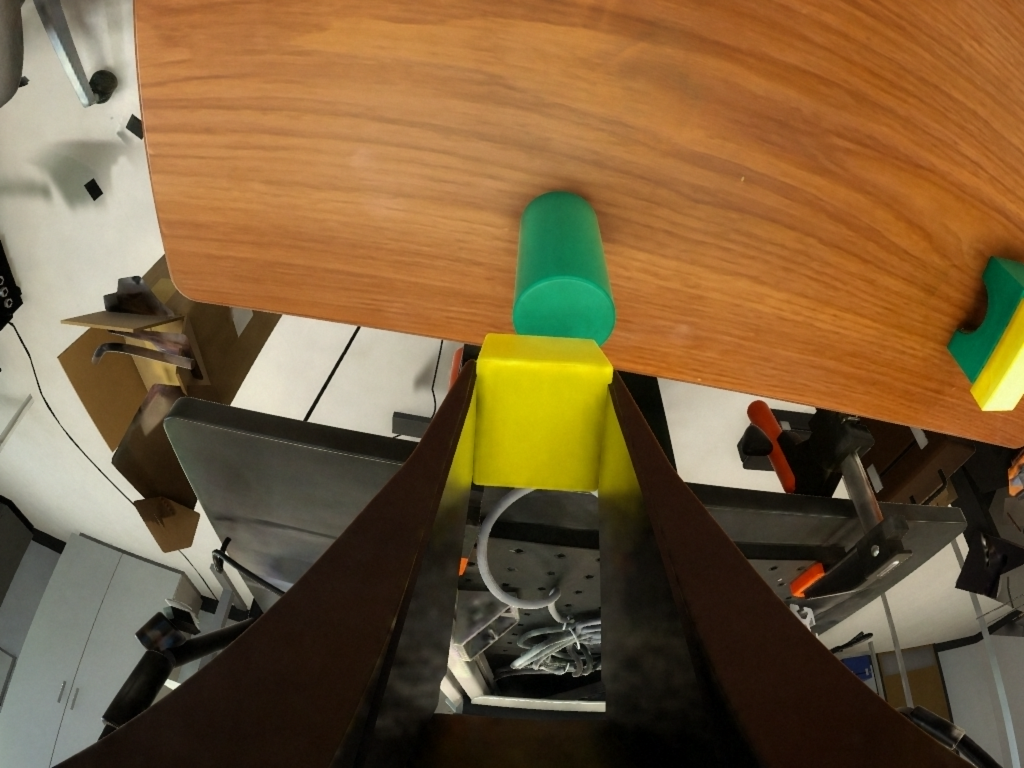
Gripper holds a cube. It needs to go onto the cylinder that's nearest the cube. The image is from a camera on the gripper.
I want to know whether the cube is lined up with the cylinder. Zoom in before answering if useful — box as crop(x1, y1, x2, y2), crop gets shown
crop(380, 150, 750, 520)
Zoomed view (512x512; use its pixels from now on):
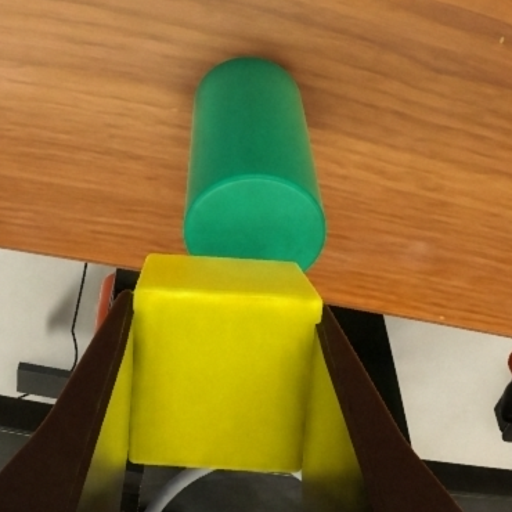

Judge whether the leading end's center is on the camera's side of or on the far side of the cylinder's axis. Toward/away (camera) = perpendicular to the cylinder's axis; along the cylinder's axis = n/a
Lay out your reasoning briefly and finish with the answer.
Leading end at [217, 332], cylinder at [255, 236]
Gap along the axis ≈ 18.1 mm
Pushed straight on, it lands at [218, 272]
Its miss has a component of 36.0 px away from the camera
Scale that way ≈ 3.77 px/mm
Offset = 36.0 / 3.77 = 9.5 mm
So: far side

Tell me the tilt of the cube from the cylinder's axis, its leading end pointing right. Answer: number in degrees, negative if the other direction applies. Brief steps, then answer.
Leading end at [217, 332]
20 mm back along its center line: [218, 368]
If it were straight, that would be at [215, 413]
The difference has a component of 4.5 px right
At about 5.87 px/mm, that's 4.5 / 5.87 = 0.8 mm
Its back end leans asin(0.8 / 20) = 2° that way, so its leading end points left
So: -2

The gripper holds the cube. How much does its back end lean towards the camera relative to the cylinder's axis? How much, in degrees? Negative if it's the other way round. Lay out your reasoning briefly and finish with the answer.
If it were straight, the cube would be seen about 45° from end-on
It's seen about 17° from end-on
Its back end leans 45 - 17 = 28° towards the camera, so its leading end points away from the camera
So: +28

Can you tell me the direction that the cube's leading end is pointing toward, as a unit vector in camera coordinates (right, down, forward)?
[0.03, -0.29, 0.96]
